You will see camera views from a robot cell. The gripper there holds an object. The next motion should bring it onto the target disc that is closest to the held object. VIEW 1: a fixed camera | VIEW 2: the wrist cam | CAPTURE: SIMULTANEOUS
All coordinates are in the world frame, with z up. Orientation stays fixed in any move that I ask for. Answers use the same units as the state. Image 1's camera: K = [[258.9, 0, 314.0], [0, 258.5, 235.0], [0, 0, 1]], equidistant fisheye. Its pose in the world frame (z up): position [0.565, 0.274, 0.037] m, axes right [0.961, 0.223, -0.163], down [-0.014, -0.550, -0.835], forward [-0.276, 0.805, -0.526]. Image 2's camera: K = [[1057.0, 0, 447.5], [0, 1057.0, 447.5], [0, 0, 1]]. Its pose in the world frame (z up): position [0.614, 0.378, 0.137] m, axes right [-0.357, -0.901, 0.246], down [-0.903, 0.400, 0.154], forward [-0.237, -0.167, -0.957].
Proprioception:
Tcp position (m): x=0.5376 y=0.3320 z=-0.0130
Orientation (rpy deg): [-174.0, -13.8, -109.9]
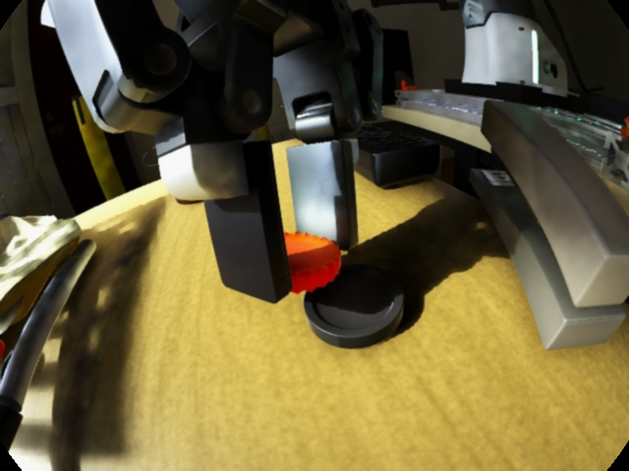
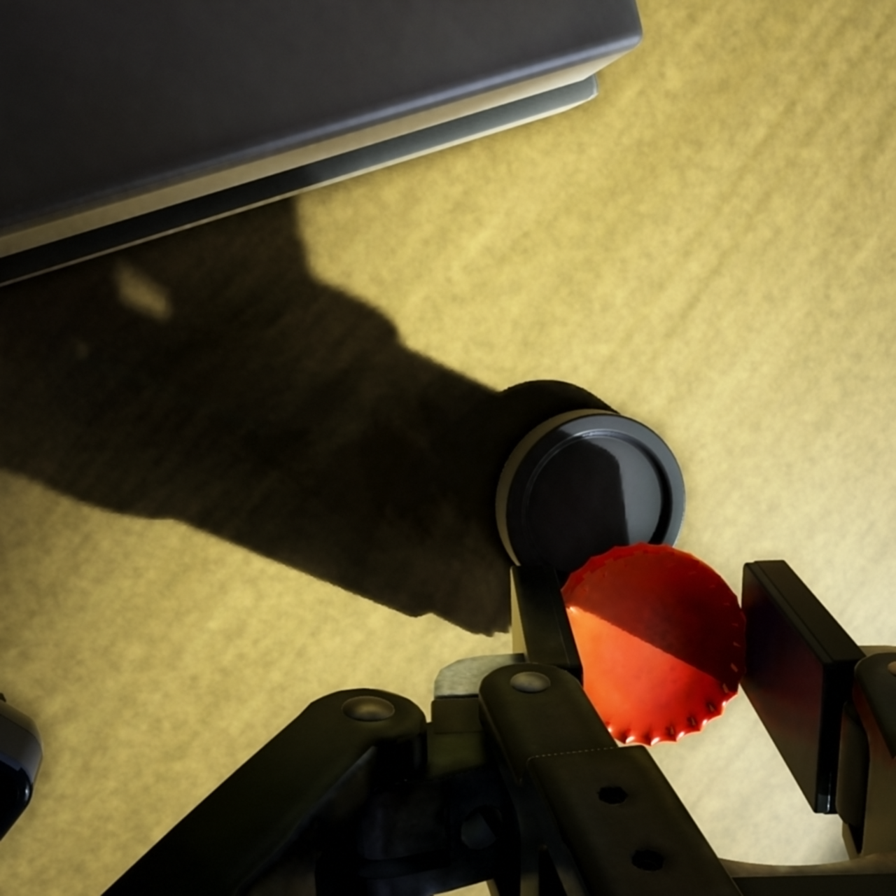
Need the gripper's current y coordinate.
0.3320 m

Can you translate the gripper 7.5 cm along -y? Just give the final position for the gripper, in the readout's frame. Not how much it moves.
x=0.5376 y=0.2570 z=-0.0130

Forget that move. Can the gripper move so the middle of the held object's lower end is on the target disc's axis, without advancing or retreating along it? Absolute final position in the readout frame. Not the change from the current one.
x=0.5576 y=0.3289 z=-0.0130
